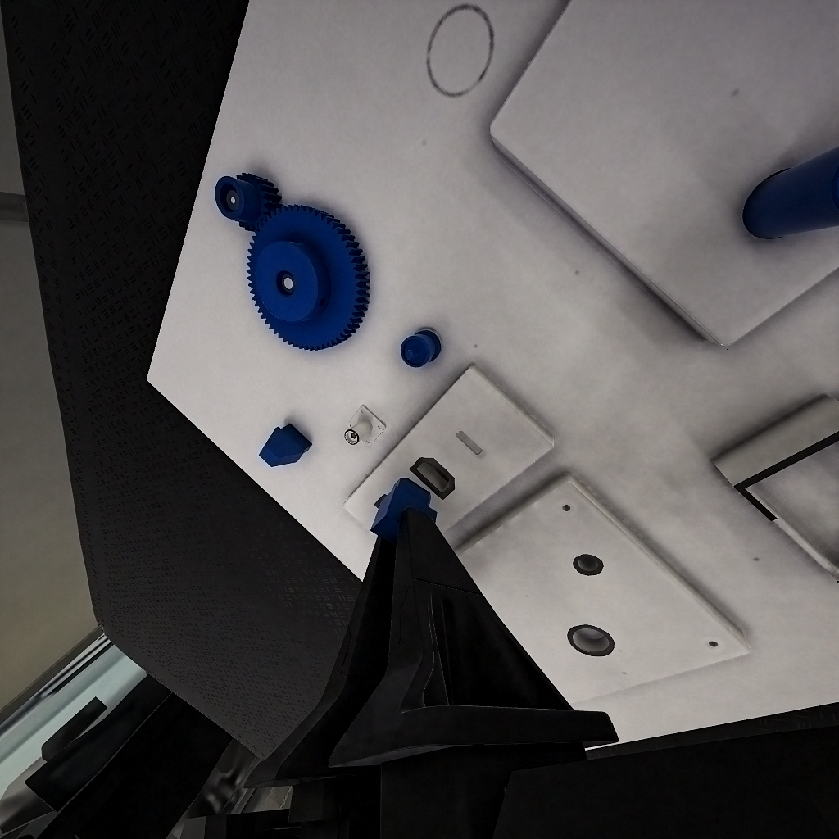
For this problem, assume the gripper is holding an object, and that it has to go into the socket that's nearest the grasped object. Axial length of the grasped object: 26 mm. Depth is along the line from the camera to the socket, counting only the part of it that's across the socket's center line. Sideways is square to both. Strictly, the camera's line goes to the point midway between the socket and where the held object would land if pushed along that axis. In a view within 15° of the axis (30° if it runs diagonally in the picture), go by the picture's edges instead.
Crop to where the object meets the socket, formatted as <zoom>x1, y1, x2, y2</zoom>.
<zoom>360, 410, 460, 510</zoom>
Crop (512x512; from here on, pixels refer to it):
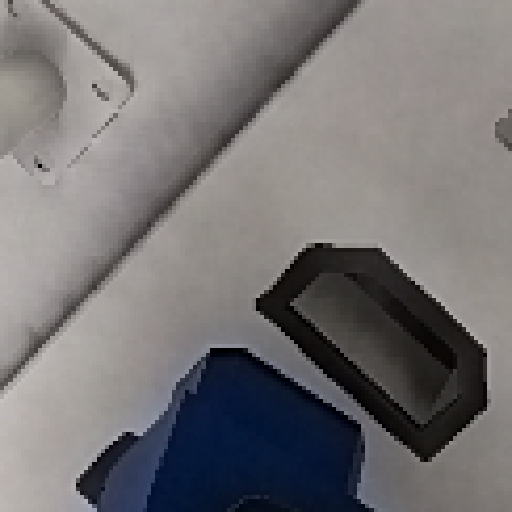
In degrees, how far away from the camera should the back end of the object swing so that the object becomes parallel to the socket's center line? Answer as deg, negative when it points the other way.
-4
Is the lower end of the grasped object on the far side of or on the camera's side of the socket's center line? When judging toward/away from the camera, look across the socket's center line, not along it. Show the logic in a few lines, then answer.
Leading end at (276, 411), socket at (383, 342)
Gap along the axis ≈ 22.4 mm
Pushed straight in, it lands at (357, 289)
Its miss has a component of 30.7 px towards the camera
Scale that way ≈ 8.29 px/mm
Offset = 30.7 / 8.29 = 3.7 mm
So: Camera's side
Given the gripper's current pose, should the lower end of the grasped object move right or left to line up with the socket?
Right
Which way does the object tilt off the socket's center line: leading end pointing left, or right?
Left
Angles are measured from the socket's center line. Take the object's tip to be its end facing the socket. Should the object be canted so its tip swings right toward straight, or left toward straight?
Right
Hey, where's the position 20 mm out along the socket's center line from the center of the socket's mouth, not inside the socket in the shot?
(315, 455)
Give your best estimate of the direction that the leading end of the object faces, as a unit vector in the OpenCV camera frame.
[0.18, -0.51, 0.84]
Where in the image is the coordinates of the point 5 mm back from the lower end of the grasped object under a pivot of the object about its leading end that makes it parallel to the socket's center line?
(255, 443)
